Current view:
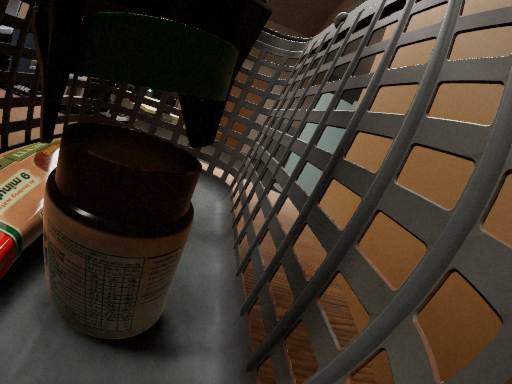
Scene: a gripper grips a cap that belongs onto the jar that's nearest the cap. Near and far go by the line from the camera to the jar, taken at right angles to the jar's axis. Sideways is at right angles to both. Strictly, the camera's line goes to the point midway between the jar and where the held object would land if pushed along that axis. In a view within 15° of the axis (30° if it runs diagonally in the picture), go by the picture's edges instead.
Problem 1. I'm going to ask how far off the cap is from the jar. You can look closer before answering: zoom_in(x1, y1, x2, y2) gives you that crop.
zoom_in(0, 0, 270, 270)
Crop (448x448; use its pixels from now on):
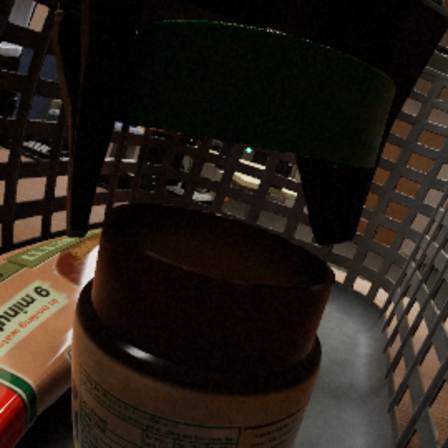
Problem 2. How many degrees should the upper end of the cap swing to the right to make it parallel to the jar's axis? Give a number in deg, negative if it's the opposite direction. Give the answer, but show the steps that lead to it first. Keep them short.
Bottom at (244, 137)
20 mm back along its center line: (266, 59)
If it were straight, that would be at (276, 62)
The difference has a component of 10.1 px to the left
At about 3.98 px/mm, that's 10.1 / 3.98 = 2.5 mm
Its upper end leans asin(2.5 / 20) = 7° that way, so its bottom points to the right
Answer: +7
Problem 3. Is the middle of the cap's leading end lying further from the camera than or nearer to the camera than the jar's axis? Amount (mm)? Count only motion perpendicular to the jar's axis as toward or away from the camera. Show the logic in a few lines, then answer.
Bottom at (244, 137), jar at (222, 238)
Gap along the axis ≈ 24.3 mm
Pushed straight on, it lands at (213, 230)
Its miss has a component of 5.4 px further from the camera
Scale that way ≈ 0.93 px/mm
Offset = 5.4 / 0.93 = 5.8 mm
Answer: further, 5.8 mm
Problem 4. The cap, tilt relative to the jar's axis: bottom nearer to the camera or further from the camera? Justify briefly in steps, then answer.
If it were straight, the cap would be seen about 90° from end-on
It's seen about 87° from end-on
Its upper end leans 90 - 87 = 3° nearer to the camera, so its bottom points further from the camera
Answer: further
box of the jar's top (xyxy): [105, 202, 335, 290]
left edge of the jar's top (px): (110, 207)
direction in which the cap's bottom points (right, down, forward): [-0.30, 0.89, 0.35]
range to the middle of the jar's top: 10.4 cm
